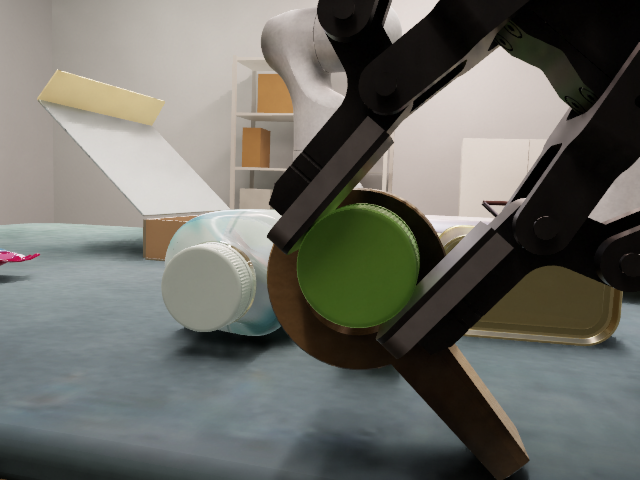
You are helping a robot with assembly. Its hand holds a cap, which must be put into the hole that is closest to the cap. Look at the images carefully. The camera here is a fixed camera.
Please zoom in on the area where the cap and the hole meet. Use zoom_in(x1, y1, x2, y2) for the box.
zoom_in(180, 110, 480, 410)
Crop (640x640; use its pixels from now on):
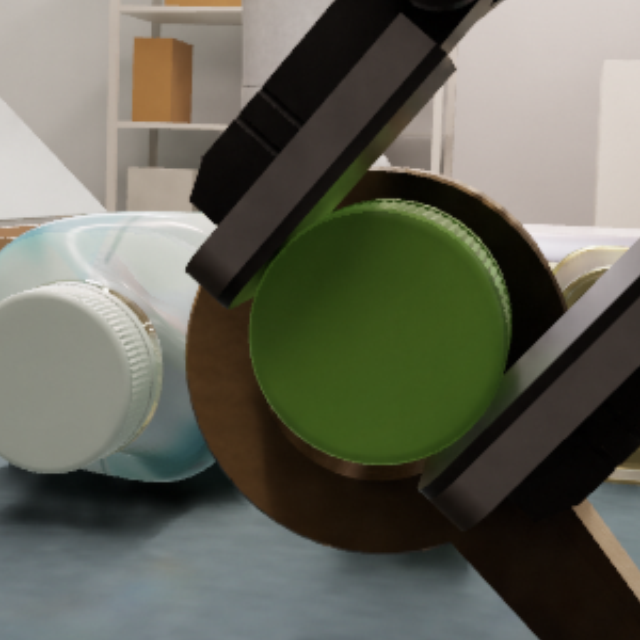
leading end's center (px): [388, 319]

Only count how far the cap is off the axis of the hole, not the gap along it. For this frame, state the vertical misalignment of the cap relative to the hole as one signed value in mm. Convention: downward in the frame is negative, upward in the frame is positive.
+7 mm

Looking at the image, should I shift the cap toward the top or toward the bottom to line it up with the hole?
Shift it toward the bottom of the image.
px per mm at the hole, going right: 7.6
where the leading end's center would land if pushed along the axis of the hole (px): [392, 314]
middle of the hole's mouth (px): [374, 364]
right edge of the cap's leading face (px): [511, 322]
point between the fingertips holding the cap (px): [370, 345]
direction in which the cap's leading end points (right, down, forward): [0.17, -0.10, 0.98]
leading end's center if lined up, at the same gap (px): [369, 371]
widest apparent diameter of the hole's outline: 238 px
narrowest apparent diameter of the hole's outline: 231 px

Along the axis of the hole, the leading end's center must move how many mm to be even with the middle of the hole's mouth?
Unclear from nearly end-on: roughly 0 to 16 mm. A look from the side would help.

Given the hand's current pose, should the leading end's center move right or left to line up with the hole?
left

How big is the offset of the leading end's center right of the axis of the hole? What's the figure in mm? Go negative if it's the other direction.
2
